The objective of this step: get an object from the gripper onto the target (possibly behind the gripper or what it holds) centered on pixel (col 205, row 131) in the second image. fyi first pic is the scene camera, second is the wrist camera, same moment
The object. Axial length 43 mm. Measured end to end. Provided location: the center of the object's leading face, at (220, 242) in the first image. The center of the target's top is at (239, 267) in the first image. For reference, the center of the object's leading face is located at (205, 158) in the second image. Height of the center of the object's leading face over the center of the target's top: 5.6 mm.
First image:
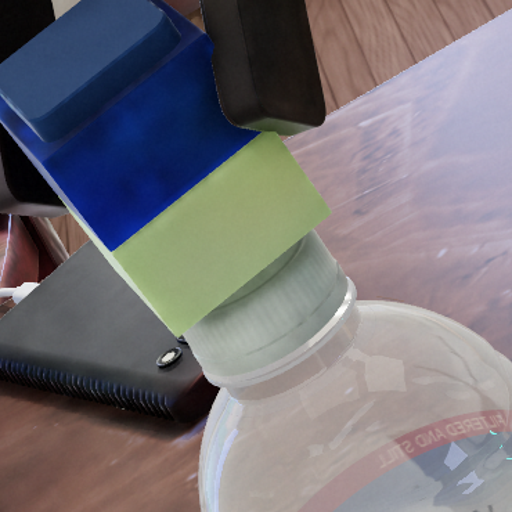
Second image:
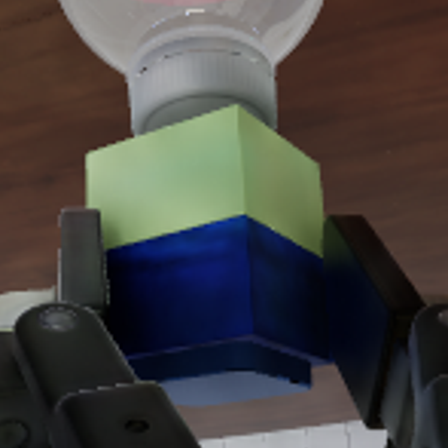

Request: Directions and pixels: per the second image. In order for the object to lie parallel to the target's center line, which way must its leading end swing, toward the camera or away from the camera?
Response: Away
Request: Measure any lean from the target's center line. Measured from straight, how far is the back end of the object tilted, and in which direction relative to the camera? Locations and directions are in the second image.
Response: 8°, away from the camera
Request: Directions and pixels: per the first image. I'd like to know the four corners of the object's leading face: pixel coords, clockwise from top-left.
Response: (114, 269), (260, 151), (333, 213), (178, 339)
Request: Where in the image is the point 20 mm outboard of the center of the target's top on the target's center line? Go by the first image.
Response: (177, 170)
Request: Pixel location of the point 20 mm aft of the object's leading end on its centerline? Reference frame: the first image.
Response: (155, 153)
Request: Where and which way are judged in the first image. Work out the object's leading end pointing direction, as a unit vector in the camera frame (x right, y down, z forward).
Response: [0.50, 0.68, 0.53]
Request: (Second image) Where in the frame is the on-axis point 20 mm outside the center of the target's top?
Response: (211, 226)
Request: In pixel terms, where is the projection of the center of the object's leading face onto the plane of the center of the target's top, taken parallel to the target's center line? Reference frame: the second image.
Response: (204, 132)
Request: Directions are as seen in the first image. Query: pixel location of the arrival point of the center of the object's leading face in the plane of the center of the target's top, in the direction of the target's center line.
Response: (237, 268)
